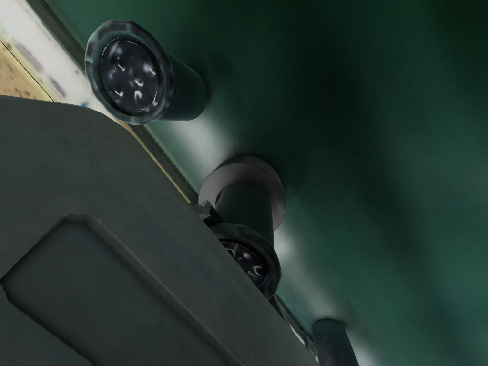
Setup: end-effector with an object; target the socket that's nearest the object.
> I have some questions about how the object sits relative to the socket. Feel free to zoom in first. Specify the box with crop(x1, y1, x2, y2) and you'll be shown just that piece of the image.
crop(190, 140, 340, 290)
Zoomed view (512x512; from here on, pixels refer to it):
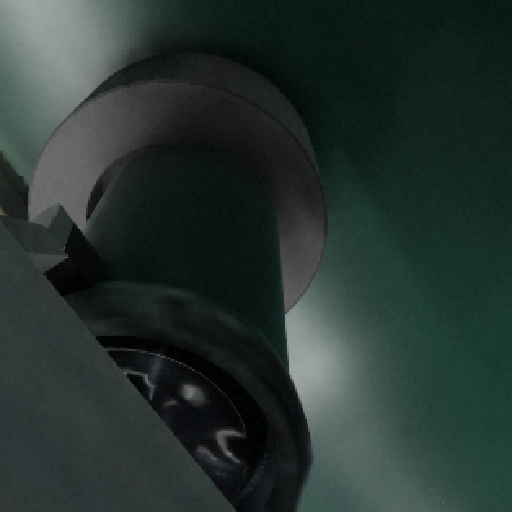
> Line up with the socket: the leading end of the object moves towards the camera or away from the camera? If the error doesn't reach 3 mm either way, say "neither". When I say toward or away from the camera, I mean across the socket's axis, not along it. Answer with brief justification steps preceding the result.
Leading end at [189, 221], socket at [173, 226]
Gap along the axis ≈ 4.4 mm
Pushed straight in, it lands at [190, 215]
Its miss has a component of 14.7 px towards the camera
Scale that way ≈ 2.55 px/mm
Offset = 14.7 / 2.55 = 5.8 mm
Answer: away
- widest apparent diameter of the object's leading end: 171 px
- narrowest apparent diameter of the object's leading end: 151 px
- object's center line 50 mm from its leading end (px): [168, 309]
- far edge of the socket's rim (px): [155, 298]
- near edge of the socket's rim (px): [193, 145]
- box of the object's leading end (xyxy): [105, 141, 275, 293]
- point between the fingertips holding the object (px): [147, 365]
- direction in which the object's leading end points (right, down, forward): [0.12, -0.34, 0.93]
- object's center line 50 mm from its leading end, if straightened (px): [169, 309]
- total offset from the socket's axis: 7.6 mm
